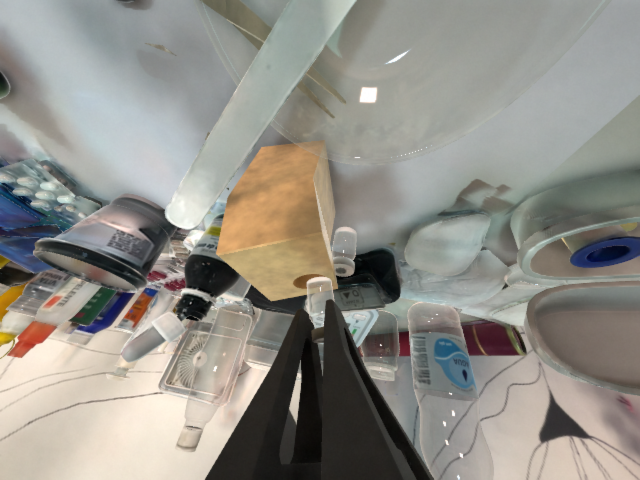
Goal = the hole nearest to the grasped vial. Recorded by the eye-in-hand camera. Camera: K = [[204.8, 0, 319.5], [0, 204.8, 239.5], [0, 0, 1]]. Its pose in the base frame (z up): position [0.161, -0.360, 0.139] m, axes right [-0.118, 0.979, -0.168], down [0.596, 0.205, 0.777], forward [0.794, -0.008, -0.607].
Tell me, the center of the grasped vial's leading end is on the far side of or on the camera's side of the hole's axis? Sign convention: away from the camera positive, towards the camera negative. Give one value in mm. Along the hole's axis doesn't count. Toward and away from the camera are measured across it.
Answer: 2
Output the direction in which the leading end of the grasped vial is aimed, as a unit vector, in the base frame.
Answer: [0.02, -0.27, -0.96]
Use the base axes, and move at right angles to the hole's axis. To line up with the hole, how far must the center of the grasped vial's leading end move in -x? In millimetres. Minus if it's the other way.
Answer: 1
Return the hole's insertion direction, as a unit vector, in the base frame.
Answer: [0.00, -0.29, -0.96]
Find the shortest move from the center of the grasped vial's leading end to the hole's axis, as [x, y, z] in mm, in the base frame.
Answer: [-0.8, -5.6, 1.7]
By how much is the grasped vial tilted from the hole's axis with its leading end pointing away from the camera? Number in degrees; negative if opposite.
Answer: 1
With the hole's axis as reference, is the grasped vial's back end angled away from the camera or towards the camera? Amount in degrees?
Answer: 1° towards
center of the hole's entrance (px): (310, 281)
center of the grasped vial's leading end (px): (319, 282)
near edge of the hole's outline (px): (308, 274)
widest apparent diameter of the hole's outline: 34 px
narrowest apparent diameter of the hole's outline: 14 px
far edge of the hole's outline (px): (311, 288)
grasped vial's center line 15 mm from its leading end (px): (321, 305)
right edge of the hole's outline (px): (326, 279)
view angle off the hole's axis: 65°
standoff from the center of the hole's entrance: 1 mm
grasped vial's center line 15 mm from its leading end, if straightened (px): (322, 305)
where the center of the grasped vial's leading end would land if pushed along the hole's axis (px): (318, 281)
